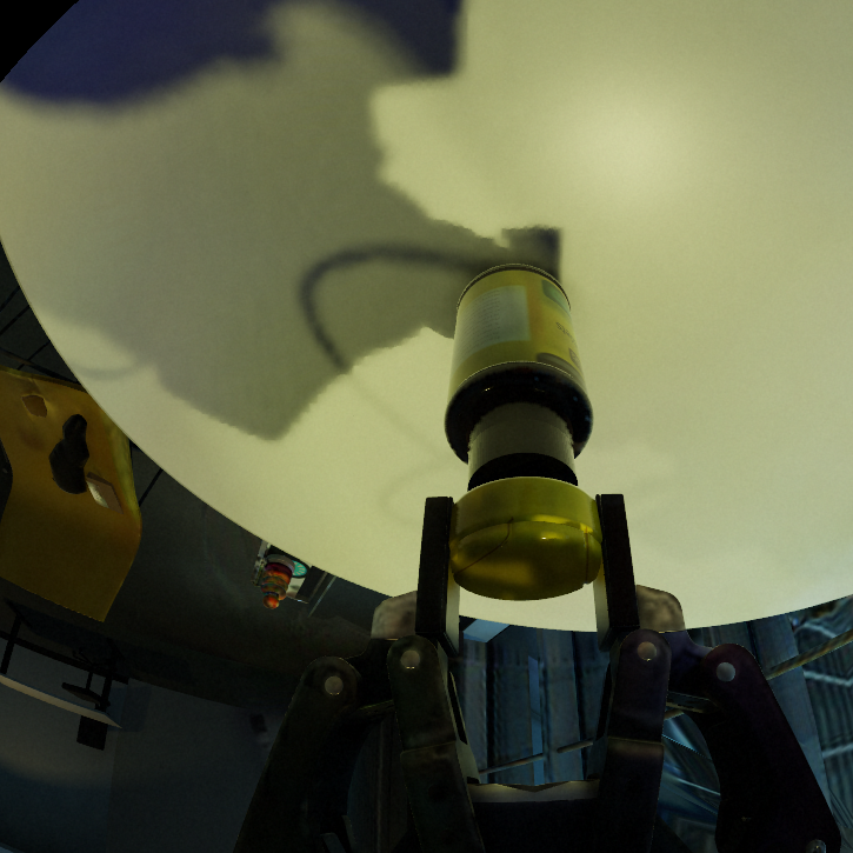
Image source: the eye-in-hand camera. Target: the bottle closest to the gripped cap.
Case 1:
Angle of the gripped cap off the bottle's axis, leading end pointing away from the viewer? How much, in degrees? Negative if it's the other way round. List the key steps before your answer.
Leading end at [524, 520]
10 mm back along its center line: [525, 553]
If it were straight, that would be at [526, 551]
The difference has a component of 1.9 px away from the viewer
At about 2.06 px/mm, that's 1.9 / 2.06 = 0.9 mm
Its rear end leans asin(0.9 / 10) = 5° that way, so its leading end points toward the viewer
Final answer: -5

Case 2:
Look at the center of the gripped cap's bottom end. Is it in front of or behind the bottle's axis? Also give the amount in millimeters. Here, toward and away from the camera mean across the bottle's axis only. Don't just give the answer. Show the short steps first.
Leading end at [524, 520], bottle at [522, 491]
Gap along the axis ≈ 15.0 mm
Pushed straight on, it lands at [522, 477]
Its miss has a component of 13.6 px toward the viewer
Scale that way ≈ 2.2 px/mm
Offset = 13.6 / 2.2 = 6.2 mm
Final answer: 6.2 mm in front
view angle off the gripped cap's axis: 60°
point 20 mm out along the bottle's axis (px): [525, 548]
